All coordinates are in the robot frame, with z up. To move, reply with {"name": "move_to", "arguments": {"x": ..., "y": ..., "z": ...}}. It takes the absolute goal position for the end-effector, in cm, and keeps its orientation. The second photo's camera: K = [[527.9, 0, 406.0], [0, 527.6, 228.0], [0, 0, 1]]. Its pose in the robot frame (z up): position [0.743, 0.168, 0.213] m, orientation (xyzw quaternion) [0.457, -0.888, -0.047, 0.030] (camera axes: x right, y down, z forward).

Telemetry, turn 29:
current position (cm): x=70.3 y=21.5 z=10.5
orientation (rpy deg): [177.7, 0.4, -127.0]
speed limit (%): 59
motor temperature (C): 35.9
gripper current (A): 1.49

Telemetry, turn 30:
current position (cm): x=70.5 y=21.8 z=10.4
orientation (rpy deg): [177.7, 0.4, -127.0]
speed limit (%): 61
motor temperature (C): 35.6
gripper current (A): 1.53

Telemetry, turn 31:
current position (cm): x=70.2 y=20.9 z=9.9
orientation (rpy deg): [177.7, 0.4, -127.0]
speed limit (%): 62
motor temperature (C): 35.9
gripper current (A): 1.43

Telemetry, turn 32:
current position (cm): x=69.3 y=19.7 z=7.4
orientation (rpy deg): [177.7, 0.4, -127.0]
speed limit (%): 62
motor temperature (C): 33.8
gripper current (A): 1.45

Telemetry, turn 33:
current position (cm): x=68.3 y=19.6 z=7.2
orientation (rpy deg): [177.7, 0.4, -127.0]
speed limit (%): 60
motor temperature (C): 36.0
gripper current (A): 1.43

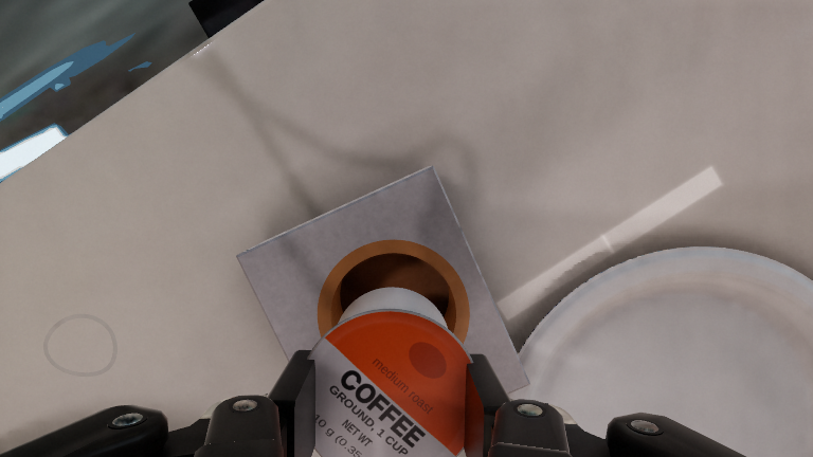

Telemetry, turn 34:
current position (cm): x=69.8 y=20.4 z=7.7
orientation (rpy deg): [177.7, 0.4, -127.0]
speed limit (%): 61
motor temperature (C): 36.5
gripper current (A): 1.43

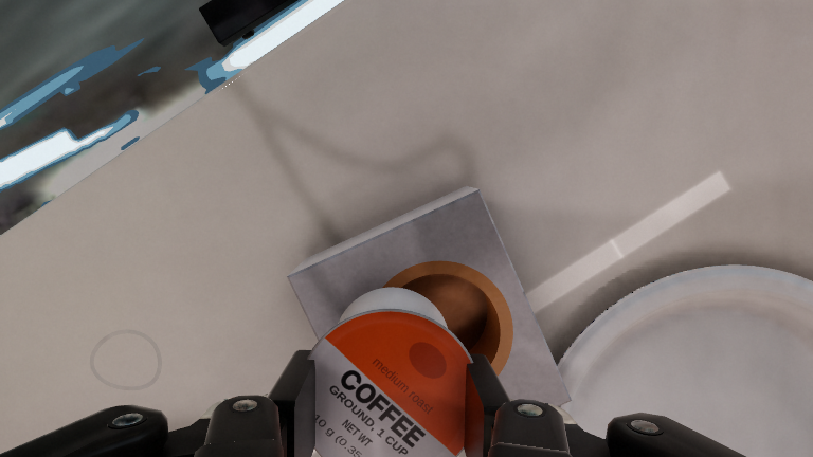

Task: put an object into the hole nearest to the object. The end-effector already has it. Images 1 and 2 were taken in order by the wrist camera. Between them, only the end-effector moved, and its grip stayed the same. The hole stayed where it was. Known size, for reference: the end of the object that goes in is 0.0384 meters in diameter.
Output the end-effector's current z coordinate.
7.7 cm
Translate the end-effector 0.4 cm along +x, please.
{"name": "move_to", "arguments": {"x": 70.2, "y": 20.4, "z": 7.7}}
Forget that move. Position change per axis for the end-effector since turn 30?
x=-0.7 y=-1.4 z=-2.7
